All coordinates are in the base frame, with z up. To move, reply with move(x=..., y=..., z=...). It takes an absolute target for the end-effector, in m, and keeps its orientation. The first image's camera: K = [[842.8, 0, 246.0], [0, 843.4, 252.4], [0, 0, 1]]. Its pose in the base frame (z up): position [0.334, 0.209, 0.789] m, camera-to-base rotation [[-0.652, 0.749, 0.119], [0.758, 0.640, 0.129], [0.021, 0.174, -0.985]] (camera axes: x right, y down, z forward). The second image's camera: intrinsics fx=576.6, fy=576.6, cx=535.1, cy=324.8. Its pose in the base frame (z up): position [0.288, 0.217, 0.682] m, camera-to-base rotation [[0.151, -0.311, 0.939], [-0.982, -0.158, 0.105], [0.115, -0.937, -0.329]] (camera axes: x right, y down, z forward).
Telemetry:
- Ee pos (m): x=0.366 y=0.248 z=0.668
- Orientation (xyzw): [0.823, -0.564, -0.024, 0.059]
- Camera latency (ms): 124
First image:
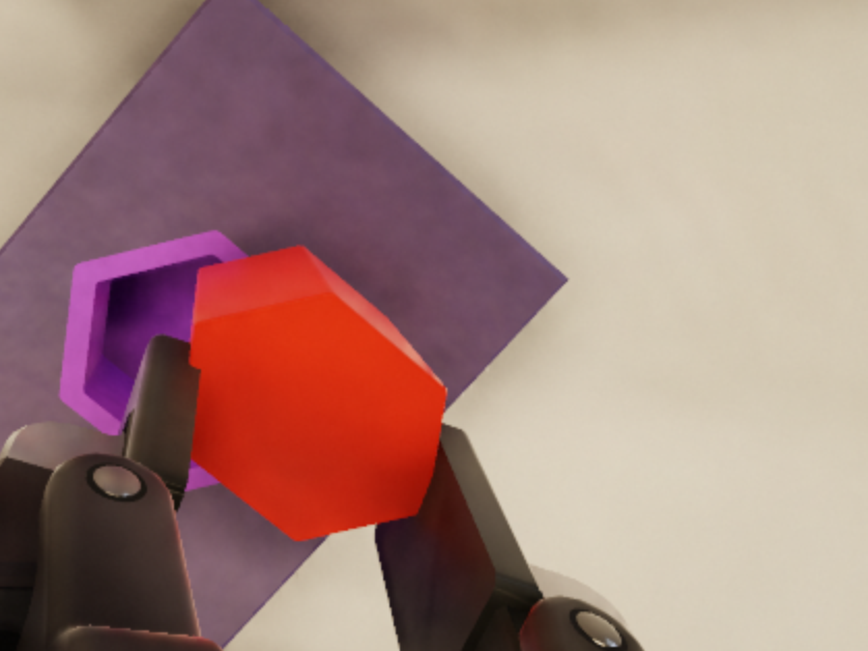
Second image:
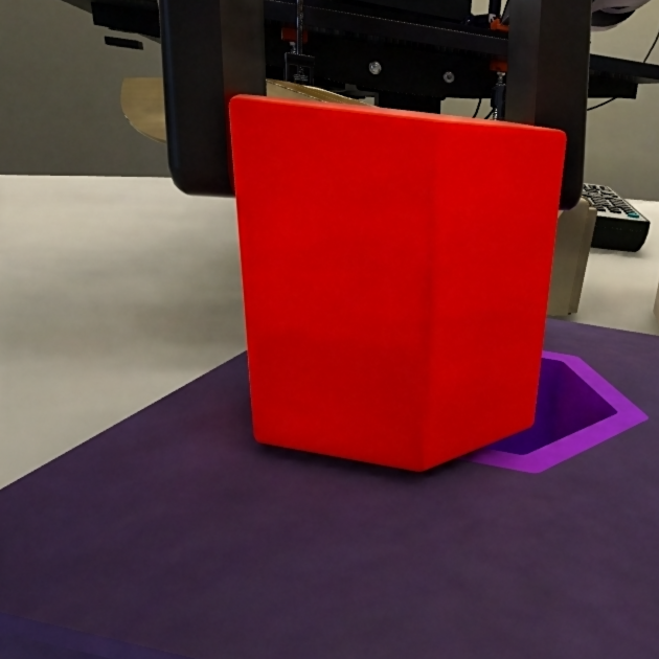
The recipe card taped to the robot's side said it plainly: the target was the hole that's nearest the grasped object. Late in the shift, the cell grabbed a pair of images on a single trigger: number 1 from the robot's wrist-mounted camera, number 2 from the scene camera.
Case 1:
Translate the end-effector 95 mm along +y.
move(x=0.366, y=0.343, z=0.668)
